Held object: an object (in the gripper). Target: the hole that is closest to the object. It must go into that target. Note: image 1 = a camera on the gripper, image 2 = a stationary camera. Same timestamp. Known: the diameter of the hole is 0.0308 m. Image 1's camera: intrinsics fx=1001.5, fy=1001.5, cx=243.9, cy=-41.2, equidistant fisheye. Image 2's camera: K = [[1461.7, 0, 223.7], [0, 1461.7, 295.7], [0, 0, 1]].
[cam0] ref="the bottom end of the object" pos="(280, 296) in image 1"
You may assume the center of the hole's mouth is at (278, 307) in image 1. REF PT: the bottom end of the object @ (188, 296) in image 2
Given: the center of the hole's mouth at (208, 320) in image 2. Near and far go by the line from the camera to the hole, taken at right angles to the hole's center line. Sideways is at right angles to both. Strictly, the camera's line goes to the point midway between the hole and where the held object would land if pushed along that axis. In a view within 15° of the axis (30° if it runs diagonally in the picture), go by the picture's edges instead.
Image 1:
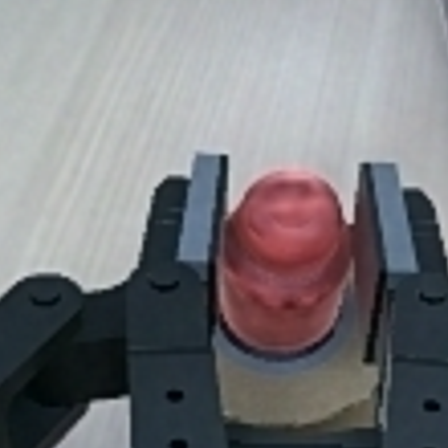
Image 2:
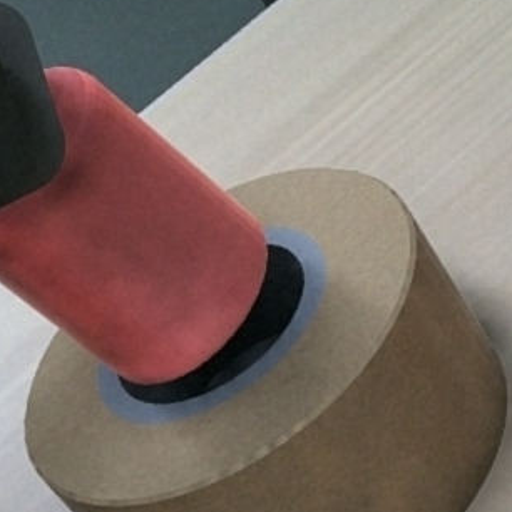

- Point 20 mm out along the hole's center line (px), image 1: (280, 263)
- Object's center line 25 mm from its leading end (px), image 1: (285, 259)
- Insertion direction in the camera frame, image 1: [0.00, 0.77, 0.64]
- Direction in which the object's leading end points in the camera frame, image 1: [-0.01, 0.62, 0.78]
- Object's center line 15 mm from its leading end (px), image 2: (116, 238)
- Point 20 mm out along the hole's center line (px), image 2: (132, 220)
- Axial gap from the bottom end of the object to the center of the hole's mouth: 5.5 mm
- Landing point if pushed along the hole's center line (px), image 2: (208, 323)
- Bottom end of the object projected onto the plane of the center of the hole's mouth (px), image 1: (279, 308)

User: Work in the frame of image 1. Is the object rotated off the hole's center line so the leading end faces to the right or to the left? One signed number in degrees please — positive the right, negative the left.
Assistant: -1

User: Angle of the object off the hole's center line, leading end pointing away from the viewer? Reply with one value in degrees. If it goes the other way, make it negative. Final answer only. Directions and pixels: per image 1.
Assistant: 12

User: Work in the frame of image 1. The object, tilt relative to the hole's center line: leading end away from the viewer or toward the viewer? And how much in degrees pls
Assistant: 12° away

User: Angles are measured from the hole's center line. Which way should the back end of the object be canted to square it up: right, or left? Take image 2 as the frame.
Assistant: It should be canted right.

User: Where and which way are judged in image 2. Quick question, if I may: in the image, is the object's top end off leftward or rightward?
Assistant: It is off 11° leftward.
